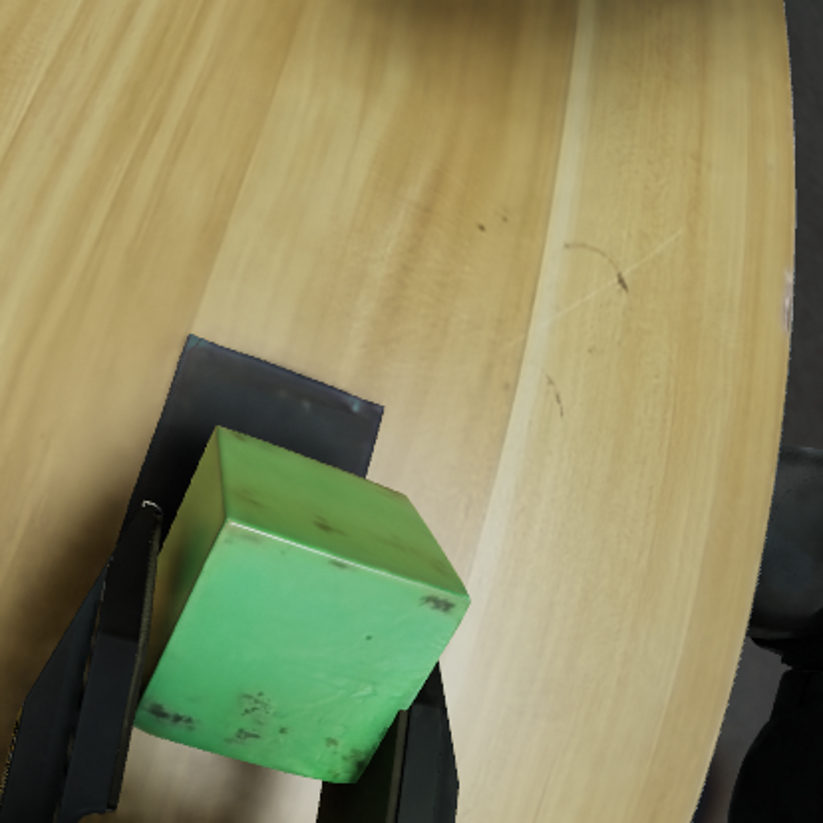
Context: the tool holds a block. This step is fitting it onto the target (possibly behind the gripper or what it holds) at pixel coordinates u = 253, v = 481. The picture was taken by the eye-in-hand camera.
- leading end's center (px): (272, 550)
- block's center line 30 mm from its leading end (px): (291, 636)
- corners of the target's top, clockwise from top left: (186, 332), (388, 401), (321, 628), (108, 563)
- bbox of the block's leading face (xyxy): [137, 421, 408, 658]
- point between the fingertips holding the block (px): (289, 545)

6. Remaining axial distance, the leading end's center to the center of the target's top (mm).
Unclear when looking along the axis: probably 13 to 31 mm. A side view would settle it.
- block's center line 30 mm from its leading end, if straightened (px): (306, 556)
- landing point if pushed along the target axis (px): (251, 546)

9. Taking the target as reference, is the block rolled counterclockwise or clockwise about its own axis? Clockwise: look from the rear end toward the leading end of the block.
clockwise

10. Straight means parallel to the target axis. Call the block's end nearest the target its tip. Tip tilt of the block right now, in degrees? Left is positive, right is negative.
-3°

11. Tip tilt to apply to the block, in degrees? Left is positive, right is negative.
+3°

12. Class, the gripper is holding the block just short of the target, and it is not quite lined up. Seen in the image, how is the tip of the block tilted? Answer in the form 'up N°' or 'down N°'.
up 25°

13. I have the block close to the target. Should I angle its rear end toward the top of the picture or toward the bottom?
Top

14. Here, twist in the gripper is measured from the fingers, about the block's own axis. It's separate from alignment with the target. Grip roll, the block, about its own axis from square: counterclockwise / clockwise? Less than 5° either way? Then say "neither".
neither

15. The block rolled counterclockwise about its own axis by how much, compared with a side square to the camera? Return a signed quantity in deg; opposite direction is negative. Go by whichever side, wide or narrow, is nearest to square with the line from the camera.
-35

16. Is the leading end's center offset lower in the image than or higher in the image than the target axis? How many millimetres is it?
lower, 14.5 mm
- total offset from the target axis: 14.5 mm
